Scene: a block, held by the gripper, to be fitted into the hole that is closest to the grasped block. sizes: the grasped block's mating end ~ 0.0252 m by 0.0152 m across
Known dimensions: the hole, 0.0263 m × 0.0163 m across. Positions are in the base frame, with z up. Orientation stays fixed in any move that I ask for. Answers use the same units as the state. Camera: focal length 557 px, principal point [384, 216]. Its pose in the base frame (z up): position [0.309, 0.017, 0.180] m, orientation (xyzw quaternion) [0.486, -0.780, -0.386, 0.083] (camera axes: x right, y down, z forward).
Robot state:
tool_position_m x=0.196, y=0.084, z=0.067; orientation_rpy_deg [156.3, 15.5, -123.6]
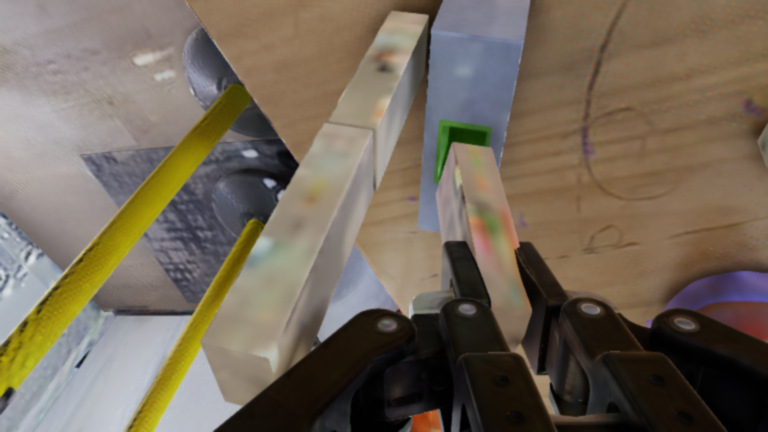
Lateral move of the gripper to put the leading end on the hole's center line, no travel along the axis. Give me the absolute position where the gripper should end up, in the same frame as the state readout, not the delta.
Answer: x=0.198, y=0.085, z=0.067
